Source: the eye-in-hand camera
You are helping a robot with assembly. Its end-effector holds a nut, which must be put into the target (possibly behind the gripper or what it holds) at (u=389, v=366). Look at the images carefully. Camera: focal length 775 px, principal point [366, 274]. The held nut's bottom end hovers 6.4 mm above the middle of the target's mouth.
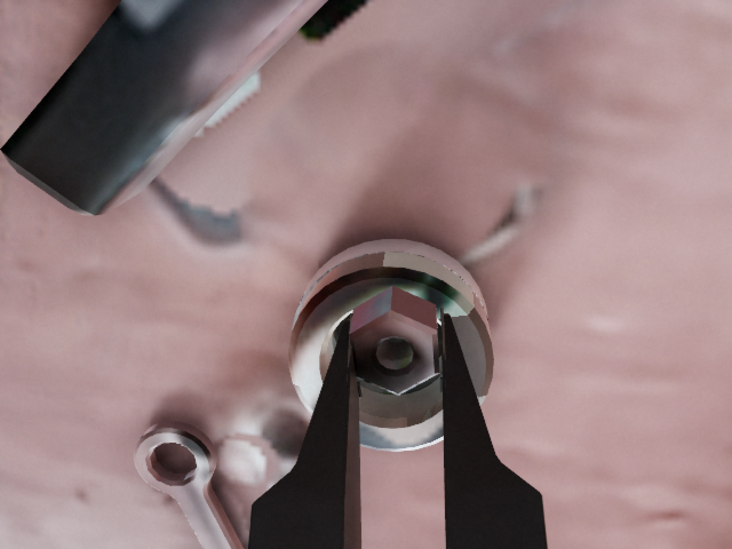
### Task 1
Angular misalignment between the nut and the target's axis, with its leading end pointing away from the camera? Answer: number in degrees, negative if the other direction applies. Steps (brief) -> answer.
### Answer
If it were straight, the nut would be seen about 25° from end-on
It's seen about 30° from end-on
Its tail end leans 30 - 25 = 5° away from the camera, so its leading end points towards the camera
So: -5
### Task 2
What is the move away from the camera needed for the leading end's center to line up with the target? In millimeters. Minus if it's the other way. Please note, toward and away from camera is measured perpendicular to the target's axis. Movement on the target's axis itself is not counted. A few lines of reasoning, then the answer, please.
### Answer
Leading end at [396, 325], target at [389, 366]
Gap along the axis ≈ 6.4 mm
Pushed straight in, it lands at [398, 310]
Its miss has a component of 57.0 px towards the camera
Scale that way ≈ 5.02 px/mm
Offset = 57.0 / 5.02 = 11.4 mm
So: 11.4
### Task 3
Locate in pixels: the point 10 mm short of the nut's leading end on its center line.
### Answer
[394, 356]
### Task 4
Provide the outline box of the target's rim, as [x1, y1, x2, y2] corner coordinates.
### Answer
[321, 302, 459, 426]
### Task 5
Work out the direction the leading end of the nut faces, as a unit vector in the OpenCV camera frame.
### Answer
[0.06, -0.44, 0.90]
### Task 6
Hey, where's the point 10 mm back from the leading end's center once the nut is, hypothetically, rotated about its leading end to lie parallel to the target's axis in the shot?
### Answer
[392, 351]
